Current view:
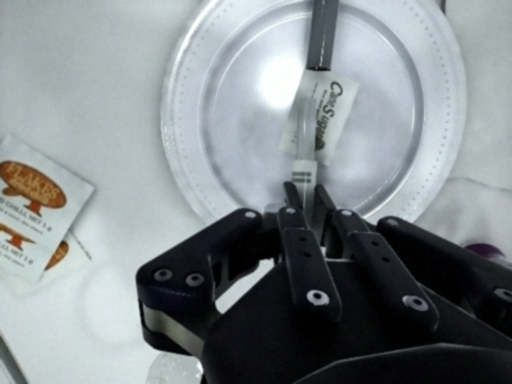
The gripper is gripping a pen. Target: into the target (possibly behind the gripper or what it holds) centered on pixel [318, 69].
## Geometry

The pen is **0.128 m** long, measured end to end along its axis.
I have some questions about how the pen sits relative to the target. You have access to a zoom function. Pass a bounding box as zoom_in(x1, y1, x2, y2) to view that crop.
zoom_in(230, 60, 370, 200)
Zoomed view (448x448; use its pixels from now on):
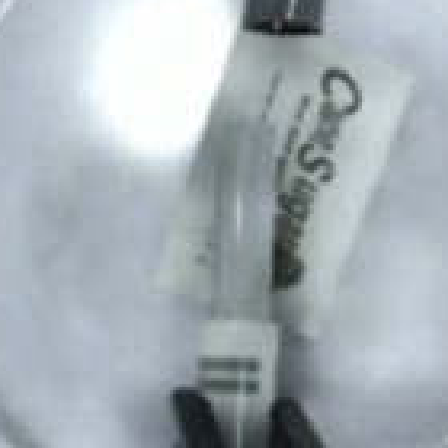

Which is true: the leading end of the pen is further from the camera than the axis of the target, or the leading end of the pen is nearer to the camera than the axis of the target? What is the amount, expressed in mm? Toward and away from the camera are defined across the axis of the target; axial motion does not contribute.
Hard to tell from this view: somewhere between 13.0 mm nearer and 2.0 mm further. I'd look again from closer, or from another side.

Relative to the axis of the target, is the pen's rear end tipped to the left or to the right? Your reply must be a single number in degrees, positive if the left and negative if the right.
-4

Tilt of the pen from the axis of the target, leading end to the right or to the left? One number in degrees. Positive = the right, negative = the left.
-4

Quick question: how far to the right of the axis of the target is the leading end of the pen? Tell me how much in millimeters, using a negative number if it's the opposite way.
-3.9

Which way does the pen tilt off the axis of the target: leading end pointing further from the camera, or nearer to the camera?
further

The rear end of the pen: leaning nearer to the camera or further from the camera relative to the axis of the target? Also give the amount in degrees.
15° nearer
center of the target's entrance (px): (282, 29)
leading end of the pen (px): (248, 128)
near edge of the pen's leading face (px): (248, 118)
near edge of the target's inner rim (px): (283, 22)
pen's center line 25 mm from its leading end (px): (241, 263)
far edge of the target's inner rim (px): (281, 34)
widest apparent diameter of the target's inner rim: 78 px
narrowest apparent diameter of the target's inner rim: 12 px
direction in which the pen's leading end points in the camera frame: [0.05, -1.00, -0.02]
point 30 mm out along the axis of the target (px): (261, 198)
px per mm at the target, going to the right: 5.6
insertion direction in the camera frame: [0.07, -0.96, -0.28]
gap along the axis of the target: 17.7 mm
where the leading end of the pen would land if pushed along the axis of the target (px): (260, 24)
